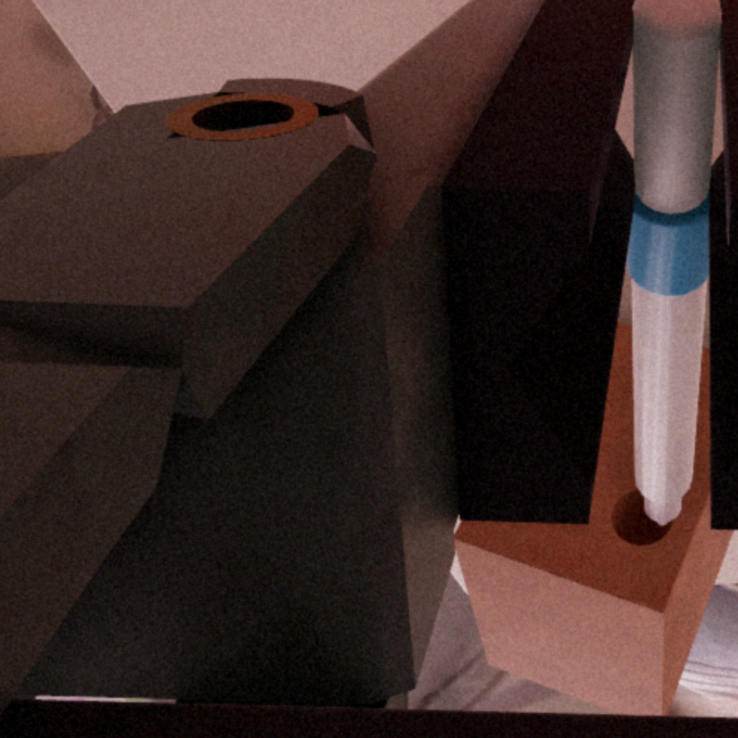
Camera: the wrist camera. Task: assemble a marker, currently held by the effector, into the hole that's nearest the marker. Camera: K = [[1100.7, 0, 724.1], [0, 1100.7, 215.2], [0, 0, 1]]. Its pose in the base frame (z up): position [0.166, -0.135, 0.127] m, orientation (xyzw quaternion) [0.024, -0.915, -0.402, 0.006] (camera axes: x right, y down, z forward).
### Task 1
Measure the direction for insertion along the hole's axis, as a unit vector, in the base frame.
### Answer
[0.00, 1.00, 0.00]
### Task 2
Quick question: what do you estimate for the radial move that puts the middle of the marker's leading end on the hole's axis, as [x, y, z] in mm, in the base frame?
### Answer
[3.4, 0.0, -3.9]
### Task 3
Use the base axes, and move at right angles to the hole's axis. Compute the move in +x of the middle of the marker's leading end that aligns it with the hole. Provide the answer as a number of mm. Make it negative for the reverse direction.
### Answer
+3.4
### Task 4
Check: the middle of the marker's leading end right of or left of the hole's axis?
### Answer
Right
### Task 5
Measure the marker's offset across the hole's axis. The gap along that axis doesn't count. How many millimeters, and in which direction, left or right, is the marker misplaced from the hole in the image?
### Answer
3.2 mm, right
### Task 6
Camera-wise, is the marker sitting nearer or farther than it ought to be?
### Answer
nearer
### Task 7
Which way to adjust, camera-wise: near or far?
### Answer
Far.
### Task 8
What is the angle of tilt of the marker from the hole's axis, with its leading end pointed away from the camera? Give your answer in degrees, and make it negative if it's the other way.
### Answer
+3
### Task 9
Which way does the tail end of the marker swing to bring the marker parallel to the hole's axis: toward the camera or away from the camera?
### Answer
Away
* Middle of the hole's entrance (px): (642, 516)
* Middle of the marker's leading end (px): (662, 522)
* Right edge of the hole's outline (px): (673, 516)
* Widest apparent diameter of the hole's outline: 62 px
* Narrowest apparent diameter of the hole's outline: 56 px
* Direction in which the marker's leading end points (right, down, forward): [-0.06, 0.63, 0.77]
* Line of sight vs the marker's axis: 24°
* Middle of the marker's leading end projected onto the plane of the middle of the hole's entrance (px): (662, 540)
